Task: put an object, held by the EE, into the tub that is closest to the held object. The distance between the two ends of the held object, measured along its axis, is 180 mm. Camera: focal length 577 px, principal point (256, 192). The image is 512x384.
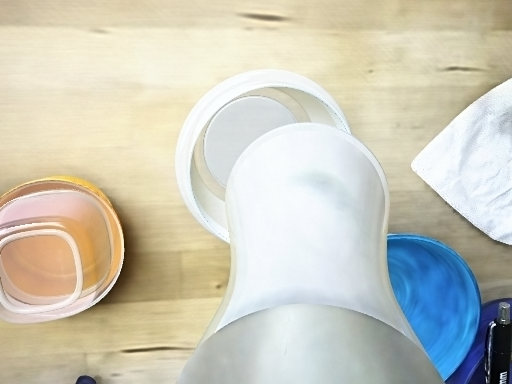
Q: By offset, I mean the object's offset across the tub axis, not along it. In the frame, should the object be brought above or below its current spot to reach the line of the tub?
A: Below

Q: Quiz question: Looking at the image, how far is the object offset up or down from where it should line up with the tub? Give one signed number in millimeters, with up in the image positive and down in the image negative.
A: +3.9 mm

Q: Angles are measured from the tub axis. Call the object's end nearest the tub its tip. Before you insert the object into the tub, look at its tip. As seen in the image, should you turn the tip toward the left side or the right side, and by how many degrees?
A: The left side, 14 degrees
